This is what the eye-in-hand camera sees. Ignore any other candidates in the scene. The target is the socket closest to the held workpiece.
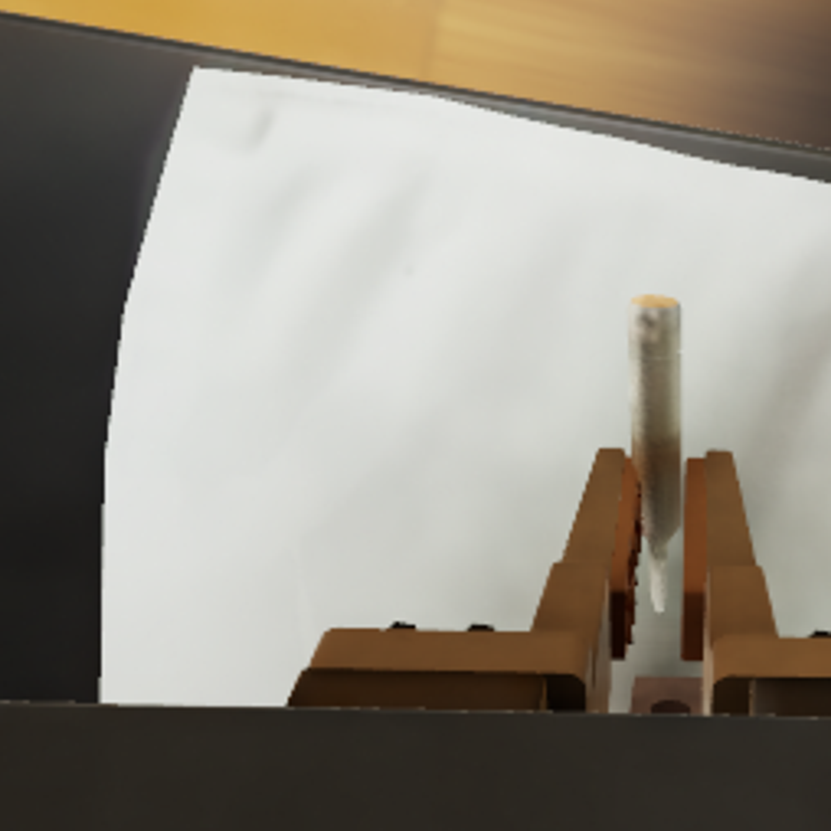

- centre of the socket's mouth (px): [670, 710]
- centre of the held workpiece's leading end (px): [659, 611]
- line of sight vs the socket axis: 44°
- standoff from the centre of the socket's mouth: 23.8 mm
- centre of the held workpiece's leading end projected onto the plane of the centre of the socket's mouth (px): [661, 710]
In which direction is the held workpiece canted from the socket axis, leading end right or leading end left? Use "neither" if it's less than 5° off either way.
neither
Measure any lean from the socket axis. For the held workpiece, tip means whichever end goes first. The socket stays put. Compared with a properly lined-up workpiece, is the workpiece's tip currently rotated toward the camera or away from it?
The tip is rotated 2° away from the camera.
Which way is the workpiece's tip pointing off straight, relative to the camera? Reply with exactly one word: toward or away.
away
